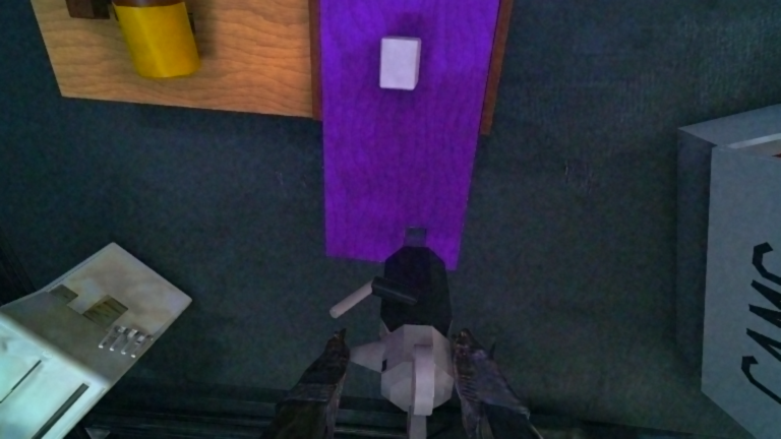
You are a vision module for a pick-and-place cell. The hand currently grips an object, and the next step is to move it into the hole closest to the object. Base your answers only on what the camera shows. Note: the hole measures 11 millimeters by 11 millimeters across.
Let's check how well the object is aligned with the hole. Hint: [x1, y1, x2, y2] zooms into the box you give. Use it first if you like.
[360, 180, 470, 290]
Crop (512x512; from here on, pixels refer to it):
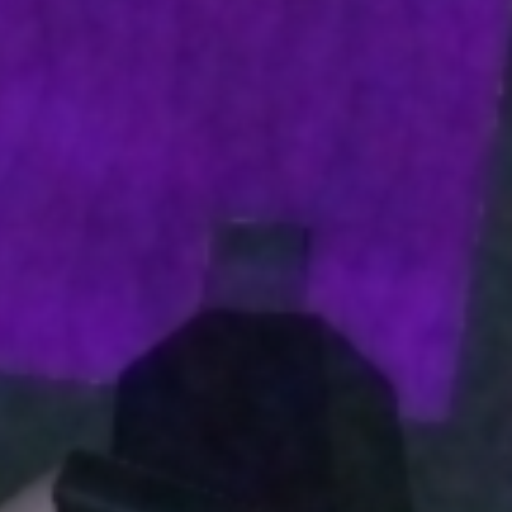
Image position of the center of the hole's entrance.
[253, 268]
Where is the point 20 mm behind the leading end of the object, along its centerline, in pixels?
[252, 398]
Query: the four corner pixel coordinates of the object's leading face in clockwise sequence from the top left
[214, 253], [290, 256], [285, 320], [210, 317]
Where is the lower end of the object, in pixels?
[250, 287]
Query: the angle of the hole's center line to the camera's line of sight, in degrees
29.6°
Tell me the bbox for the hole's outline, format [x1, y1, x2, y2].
[198, 218, 309, 318]
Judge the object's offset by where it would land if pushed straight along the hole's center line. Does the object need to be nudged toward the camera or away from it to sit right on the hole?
Away from it
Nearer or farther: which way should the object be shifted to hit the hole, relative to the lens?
Farther
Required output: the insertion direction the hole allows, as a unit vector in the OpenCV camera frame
[0.12, -0.45, 0.89]
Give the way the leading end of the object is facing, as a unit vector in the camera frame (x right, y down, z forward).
[0.04, -0.49, 0.87]
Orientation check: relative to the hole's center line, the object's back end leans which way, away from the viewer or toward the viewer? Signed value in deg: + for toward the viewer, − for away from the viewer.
-2.2
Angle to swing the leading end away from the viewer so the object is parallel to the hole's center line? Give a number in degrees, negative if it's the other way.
2.2
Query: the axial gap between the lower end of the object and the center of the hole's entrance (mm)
12.2 mm
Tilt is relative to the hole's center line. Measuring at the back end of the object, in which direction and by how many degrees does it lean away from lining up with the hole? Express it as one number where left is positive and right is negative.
-4.7°
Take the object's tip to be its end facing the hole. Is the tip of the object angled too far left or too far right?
Too far left
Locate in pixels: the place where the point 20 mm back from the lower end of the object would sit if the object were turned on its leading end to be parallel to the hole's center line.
[236, 390]
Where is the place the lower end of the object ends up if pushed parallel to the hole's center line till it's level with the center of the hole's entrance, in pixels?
[257, 233]
